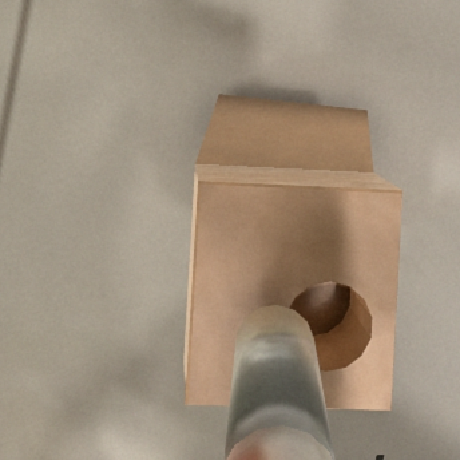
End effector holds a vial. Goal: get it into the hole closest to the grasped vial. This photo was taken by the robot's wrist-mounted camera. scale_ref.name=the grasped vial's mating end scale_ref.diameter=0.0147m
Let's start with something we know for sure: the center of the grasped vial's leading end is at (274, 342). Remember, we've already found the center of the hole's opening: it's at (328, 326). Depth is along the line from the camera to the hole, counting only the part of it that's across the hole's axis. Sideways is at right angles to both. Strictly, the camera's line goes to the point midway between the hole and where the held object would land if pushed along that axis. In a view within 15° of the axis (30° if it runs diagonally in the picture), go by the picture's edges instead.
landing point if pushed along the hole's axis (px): (267, 320)

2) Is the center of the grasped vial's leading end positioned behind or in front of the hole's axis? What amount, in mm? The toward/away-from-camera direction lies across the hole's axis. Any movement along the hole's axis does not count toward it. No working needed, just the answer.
6.5 mm in front

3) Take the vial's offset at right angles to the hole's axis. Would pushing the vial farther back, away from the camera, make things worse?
No

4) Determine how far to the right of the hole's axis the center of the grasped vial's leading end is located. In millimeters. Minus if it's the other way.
-10.8

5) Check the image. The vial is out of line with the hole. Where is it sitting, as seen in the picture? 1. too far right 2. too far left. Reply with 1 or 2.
2
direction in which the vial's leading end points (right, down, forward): [0.03, 0.02, 1.00]

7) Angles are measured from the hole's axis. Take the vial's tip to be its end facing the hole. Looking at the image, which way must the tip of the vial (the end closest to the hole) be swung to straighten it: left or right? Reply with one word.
left

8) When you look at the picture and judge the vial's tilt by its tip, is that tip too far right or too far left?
The tip is too far right.
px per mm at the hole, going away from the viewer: 4.9
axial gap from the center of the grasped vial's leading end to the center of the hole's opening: 13.7 mm
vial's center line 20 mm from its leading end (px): (276, 383)

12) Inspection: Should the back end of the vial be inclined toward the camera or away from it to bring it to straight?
The back end should be inclined 2° away from the camera.
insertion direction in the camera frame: [-0.08, 0.02, 1.00]
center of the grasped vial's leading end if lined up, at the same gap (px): (341, 349)
